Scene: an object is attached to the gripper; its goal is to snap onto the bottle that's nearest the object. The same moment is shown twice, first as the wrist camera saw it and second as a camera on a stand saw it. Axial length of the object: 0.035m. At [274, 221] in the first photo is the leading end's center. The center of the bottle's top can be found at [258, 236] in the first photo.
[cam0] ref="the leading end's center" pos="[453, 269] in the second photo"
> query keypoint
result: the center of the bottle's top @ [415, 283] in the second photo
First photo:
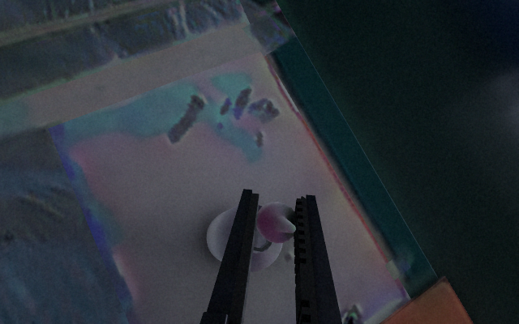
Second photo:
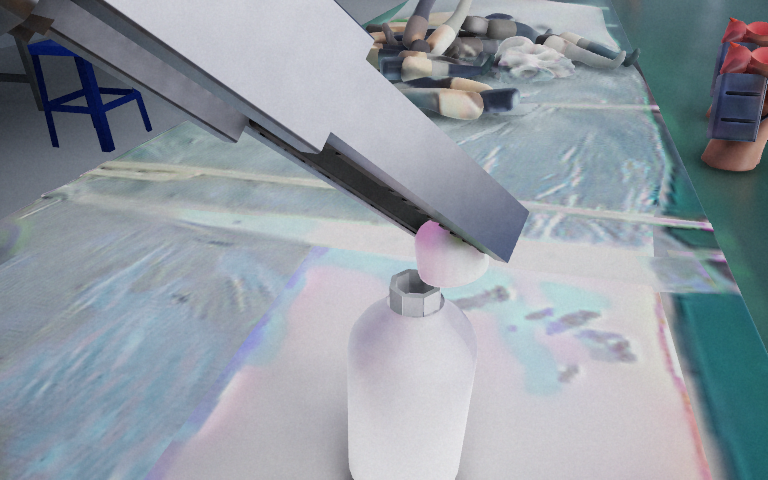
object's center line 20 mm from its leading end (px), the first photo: [282, 224]
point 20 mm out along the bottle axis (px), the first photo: [268, 235]
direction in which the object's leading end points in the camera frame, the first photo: [-0.10, 0.14, 0.99]
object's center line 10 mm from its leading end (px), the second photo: [448, 234]
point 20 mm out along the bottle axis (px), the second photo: [415, 207]
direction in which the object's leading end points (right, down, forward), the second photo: [0.17, 0.83, 0.53]
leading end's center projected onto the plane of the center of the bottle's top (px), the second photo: [452, 280]
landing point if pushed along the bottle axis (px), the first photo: [272, 221]
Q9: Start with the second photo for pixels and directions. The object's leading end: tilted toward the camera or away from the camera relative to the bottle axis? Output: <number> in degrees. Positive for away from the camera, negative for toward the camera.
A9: 3
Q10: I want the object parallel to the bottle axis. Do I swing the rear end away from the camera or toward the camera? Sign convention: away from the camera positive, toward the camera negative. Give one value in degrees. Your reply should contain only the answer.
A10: 3
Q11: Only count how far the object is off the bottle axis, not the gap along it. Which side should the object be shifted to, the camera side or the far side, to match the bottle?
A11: The camera side, 1.4 mm.
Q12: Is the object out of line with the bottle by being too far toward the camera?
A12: No
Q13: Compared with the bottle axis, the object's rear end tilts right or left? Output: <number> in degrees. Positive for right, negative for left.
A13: -8
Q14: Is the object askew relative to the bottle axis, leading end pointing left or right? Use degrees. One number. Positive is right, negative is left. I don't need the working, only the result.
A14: 8
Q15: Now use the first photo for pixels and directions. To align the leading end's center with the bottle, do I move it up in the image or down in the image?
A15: down
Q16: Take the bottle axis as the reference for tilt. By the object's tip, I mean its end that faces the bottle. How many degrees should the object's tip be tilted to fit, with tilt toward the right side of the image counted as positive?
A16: -5°
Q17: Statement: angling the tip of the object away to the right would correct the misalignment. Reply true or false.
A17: false
